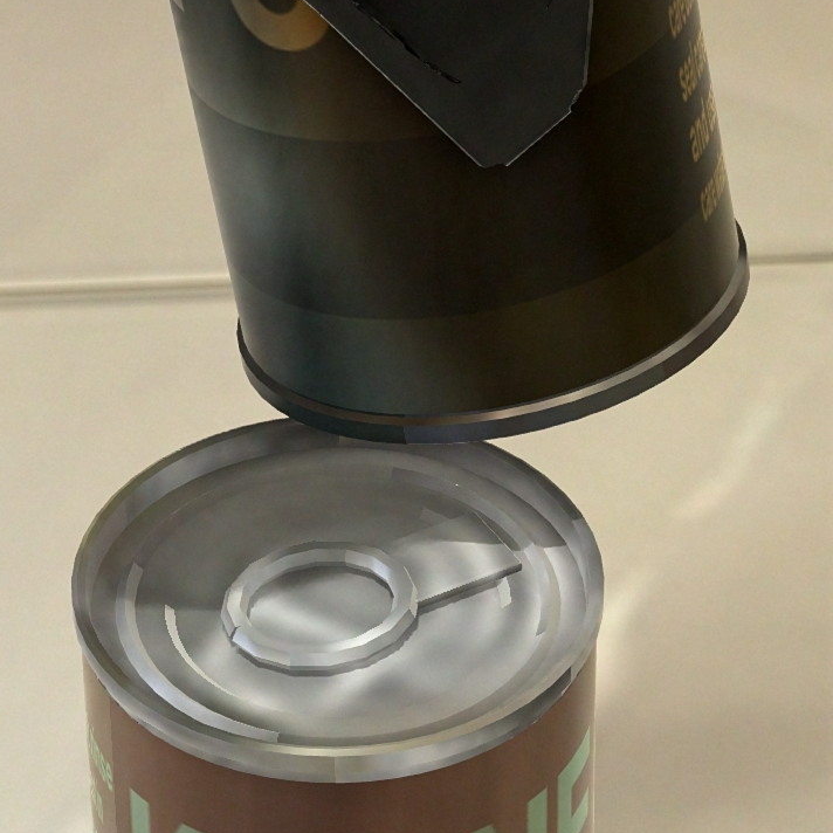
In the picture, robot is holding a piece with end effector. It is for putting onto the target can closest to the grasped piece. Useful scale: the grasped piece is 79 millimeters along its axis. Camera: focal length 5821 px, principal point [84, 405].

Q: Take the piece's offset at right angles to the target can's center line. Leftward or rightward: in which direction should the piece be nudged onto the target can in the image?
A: Leftward
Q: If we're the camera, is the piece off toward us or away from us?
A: away from us
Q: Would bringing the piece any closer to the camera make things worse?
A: No
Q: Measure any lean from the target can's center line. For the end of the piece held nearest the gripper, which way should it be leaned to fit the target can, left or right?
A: right
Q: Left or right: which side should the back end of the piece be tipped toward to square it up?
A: Right
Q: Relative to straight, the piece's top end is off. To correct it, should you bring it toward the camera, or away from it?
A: toward
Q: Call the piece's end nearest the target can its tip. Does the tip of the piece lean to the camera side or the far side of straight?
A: It leans to the camera side, by 8°.
